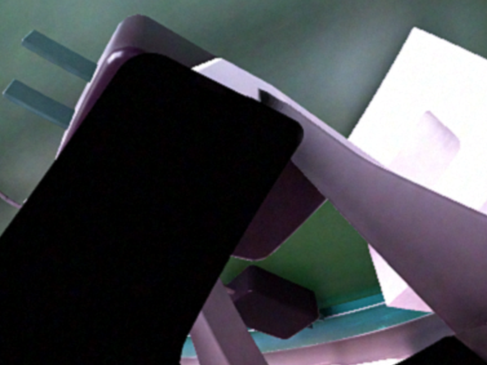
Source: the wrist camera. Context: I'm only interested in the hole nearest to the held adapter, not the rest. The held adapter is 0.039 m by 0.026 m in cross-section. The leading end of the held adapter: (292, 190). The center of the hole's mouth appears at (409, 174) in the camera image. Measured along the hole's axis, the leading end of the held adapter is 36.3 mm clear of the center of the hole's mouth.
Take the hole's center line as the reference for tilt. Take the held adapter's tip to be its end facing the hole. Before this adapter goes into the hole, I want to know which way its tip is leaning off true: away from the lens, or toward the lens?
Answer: Away from the lens

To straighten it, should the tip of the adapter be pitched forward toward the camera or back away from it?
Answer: The tip should be pitched forward toward the camera.

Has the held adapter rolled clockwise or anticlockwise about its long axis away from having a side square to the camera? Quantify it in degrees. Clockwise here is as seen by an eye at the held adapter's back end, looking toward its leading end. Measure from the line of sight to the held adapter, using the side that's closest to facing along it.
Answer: 31.0° clockwise

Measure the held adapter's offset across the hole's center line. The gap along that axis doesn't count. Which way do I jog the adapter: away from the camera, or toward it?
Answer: away

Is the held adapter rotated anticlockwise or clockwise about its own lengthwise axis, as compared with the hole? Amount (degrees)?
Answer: 1.2° anticlockwise
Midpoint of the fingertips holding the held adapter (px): (195, 154)
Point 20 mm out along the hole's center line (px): (360, 153)
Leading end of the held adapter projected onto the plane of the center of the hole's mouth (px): (392, 226)
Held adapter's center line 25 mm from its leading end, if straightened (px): (209, 156)
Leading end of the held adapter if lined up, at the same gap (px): (314, 132)
